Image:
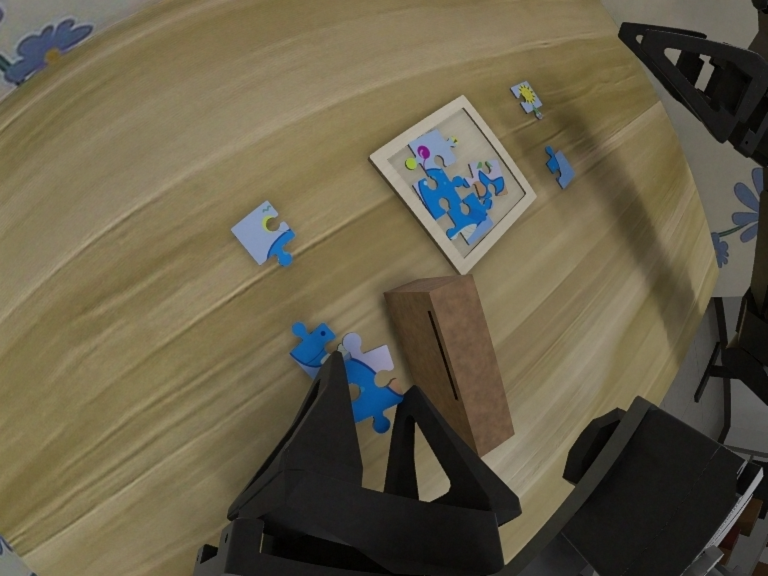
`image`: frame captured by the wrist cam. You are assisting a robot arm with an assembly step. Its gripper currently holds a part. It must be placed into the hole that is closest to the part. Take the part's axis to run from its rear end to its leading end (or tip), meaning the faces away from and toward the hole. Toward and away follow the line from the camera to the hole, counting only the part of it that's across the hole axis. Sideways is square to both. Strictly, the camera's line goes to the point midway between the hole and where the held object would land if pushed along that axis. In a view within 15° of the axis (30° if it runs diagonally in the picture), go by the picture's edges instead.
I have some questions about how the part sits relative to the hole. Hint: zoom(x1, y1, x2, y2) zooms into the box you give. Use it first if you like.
zoom(330, 260, 530, 460)
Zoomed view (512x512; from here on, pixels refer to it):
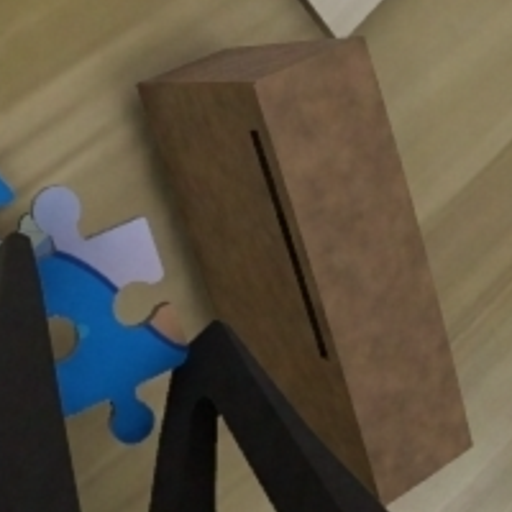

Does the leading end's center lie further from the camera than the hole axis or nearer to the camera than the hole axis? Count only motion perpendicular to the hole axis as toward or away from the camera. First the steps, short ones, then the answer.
Leading end at (167, 288), hole at (291, 250)
Gap along the axis ≈ 30.9 mm
Pushed straight in, it lands at (301, 222)
Its miss has a component of 21.0 px nearer to the camera
Scale that way ≈ 2.06 px/mm
Offset = 21.0 / 2.06 = 10.2 mm
Answer: nearer
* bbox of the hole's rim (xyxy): [248, 129, 330, 362]
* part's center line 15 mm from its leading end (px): (95, 320)
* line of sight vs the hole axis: 66 deg
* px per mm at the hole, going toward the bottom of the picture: 4.7
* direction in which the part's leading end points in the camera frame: [0.88, -0.32, 0.35]
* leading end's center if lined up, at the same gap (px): (163, 313)
